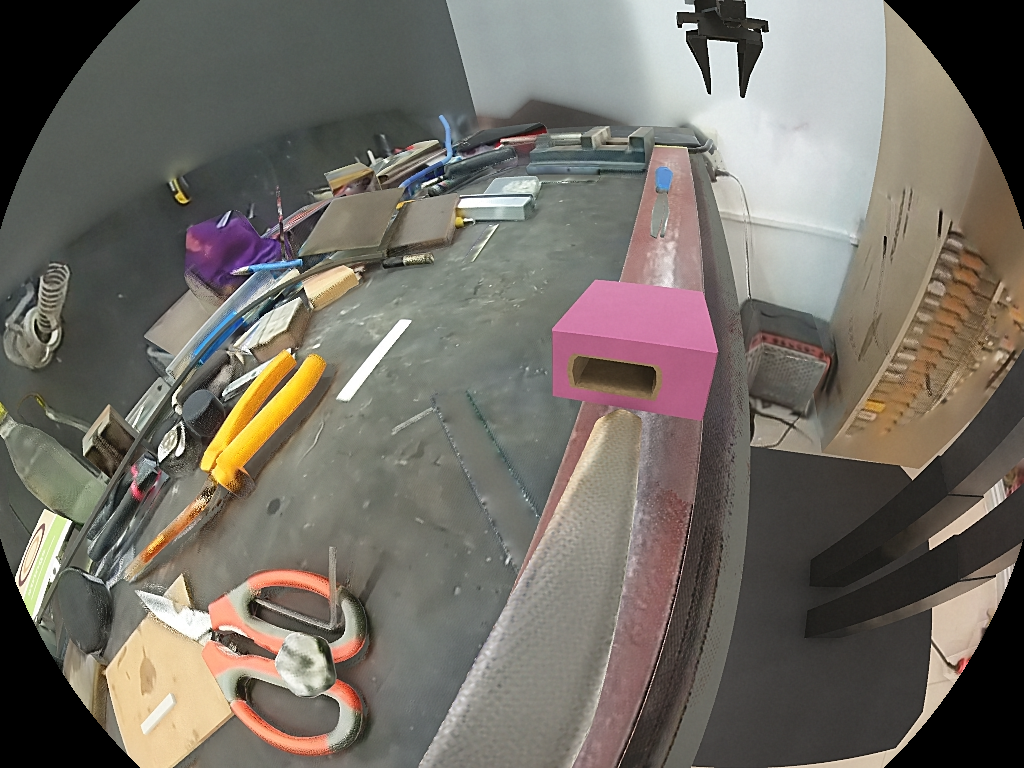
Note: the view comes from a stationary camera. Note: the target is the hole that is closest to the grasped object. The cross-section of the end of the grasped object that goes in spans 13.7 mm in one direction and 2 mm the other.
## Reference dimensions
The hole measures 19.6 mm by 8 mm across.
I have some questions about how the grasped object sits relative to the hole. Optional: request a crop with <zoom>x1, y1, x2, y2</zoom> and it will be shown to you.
<zoom>550, 280, 820, 550</zoom>
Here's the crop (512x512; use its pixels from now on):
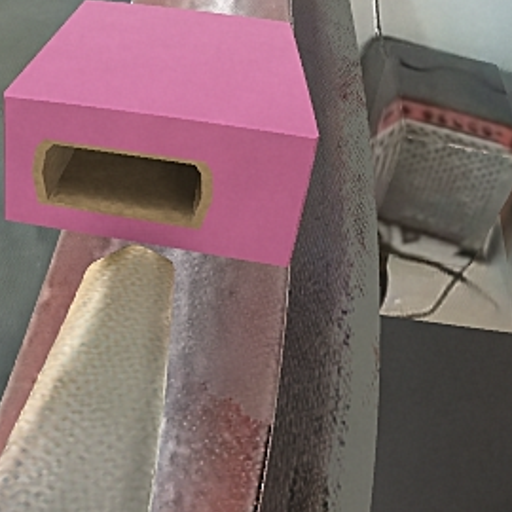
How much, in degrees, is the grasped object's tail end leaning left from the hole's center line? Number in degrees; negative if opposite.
-0.7
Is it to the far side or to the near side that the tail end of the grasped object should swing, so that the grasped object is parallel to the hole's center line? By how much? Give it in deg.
near side, 1.0°
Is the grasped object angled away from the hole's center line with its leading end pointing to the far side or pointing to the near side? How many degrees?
near side, 1.0°
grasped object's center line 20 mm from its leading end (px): [113, 360]
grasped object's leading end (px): [143, 249]
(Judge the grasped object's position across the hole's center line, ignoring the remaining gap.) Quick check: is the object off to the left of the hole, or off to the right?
It's off to the right.
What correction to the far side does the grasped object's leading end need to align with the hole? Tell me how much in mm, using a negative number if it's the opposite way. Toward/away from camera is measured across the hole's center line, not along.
-6.8
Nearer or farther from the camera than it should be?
farther
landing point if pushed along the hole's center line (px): [145, 241]
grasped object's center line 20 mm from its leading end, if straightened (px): [111, 357]
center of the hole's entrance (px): [121, 183]
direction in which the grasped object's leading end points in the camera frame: [0.39, -0.49, 0.78]
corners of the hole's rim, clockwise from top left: [43, 142], [206, 166], [196, 225], [41, 200]
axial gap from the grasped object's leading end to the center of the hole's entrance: 1.8 mm
